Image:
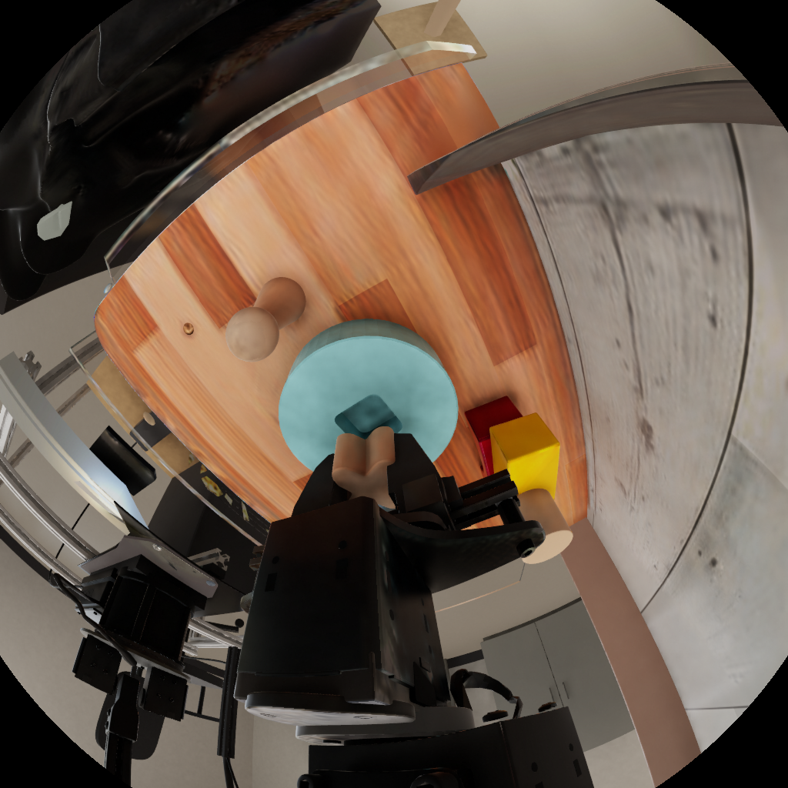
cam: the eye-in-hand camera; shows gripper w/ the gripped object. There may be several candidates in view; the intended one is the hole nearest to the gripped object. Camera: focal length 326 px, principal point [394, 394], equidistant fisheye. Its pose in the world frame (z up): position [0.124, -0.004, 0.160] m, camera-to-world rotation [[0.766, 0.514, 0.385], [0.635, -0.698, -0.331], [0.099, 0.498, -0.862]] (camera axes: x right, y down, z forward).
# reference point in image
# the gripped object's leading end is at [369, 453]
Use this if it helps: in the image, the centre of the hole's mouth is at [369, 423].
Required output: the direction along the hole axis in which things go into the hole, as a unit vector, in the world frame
[0.00, 0.00, -1.00]

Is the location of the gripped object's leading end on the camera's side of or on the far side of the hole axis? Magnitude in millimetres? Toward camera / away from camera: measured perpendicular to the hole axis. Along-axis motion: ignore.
Far side, 3 mm

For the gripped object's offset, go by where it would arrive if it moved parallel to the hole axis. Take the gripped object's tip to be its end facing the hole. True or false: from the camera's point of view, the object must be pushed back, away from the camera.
False

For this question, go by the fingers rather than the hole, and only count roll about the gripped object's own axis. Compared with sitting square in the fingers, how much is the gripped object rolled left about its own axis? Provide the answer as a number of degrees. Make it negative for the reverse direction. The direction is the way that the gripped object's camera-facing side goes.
-10

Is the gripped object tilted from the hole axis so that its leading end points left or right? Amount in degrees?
Right, 2 degrees

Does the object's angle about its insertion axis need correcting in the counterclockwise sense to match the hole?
Yes.

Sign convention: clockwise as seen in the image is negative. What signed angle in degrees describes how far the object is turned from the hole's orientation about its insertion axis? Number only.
-23

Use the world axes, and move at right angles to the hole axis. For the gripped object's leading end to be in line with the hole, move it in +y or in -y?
+y

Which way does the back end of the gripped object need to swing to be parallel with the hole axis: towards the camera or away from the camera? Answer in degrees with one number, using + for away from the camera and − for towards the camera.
+5

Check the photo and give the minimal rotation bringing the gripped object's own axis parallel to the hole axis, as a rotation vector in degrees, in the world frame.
[3, 4, 0]

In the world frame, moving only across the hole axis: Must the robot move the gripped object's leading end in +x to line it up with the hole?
No
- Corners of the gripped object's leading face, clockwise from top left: [334, 435], [392, 423], [403, 470], [350, 479]
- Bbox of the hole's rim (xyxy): [331, 390, 405, 452]
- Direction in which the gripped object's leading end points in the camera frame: [-0.07, -0.43, 0.90]
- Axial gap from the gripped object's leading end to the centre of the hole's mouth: 20 mm
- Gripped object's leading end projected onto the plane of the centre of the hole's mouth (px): [368, 428]
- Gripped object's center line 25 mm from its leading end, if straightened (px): [372, 494]
